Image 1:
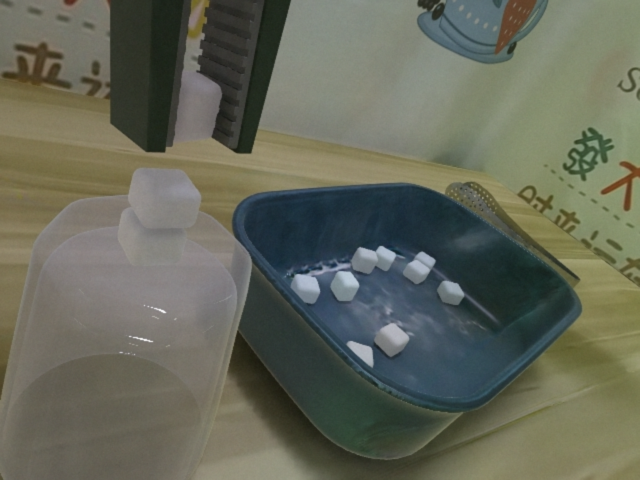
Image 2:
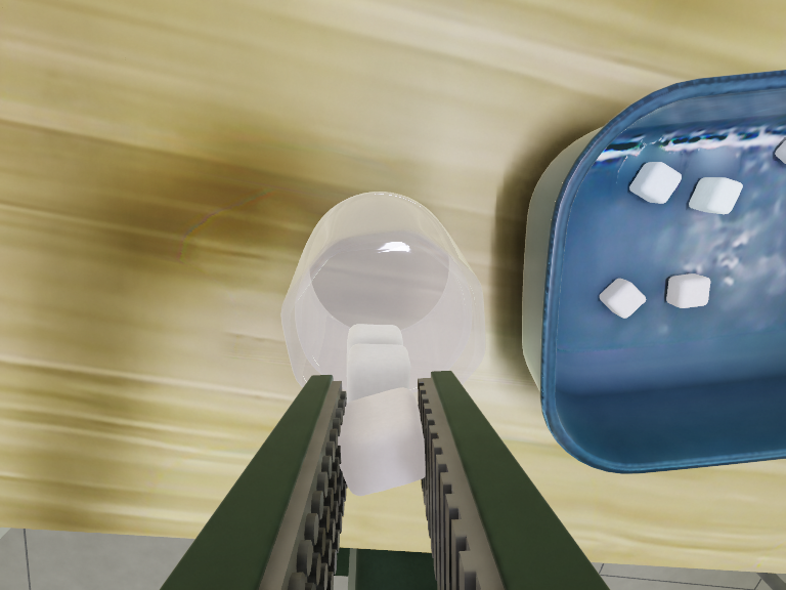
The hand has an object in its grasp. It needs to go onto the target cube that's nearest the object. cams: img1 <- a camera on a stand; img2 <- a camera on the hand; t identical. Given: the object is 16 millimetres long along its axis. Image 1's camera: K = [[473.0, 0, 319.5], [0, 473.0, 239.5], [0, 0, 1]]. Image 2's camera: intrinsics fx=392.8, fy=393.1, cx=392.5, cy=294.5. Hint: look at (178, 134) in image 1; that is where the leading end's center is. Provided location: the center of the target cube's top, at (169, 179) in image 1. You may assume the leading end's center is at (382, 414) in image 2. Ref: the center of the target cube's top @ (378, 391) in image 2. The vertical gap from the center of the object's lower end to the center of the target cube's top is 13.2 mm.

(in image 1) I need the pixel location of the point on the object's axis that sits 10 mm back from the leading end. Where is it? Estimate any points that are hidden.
(185, 100)

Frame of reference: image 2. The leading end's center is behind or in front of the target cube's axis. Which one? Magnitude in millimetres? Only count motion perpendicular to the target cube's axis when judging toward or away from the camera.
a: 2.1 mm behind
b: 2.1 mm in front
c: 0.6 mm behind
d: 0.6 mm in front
b

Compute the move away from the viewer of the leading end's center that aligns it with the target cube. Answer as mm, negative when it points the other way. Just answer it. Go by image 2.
2.1

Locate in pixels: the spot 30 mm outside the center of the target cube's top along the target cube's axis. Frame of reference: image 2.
(381, 480)

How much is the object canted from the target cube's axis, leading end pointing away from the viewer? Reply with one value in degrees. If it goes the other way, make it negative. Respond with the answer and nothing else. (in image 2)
1

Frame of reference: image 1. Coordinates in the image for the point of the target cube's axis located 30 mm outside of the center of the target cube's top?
(194, 78)

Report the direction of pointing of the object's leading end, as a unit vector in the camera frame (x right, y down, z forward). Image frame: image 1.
[-0.33, 0.81, 0.48]

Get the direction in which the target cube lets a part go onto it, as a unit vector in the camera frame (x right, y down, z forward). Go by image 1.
[-0.37, 0.80, 0.47]

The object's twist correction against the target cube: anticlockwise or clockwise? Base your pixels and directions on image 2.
The twist correction is clockwise.

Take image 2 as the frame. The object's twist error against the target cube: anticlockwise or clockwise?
The twist error is anticlockwise.

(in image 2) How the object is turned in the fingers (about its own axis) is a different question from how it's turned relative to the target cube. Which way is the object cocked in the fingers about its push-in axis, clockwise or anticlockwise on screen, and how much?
anticlockwise, 15°

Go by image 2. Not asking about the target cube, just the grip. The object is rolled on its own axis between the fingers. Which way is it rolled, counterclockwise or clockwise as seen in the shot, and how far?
Counterclockwise, 15°

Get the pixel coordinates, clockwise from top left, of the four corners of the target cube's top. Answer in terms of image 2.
(349, 363), (410, 365), (405, 417), (347, 416)

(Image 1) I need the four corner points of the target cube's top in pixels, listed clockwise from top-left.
(135, 164), (184, 167), (203, 193), (152, 192)

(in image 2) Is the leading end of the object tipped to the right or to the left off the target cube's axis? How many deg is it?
1° right

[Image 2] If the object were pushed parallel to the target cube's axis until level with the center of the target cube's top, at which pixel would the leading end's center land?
(381, 383)

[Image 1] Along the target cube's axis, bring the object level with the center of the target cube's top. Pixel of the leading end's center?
(168, 175)

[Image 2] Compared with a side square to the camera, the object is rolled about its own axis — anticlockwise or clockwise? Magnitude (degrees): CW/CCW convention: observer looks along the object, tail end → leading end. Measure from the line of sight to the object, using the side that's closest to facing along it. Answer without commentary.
17° anticlockwise

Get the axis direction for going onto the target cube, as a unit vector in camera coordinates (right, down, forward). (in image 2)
[-0.05, -0.30, 0.95]
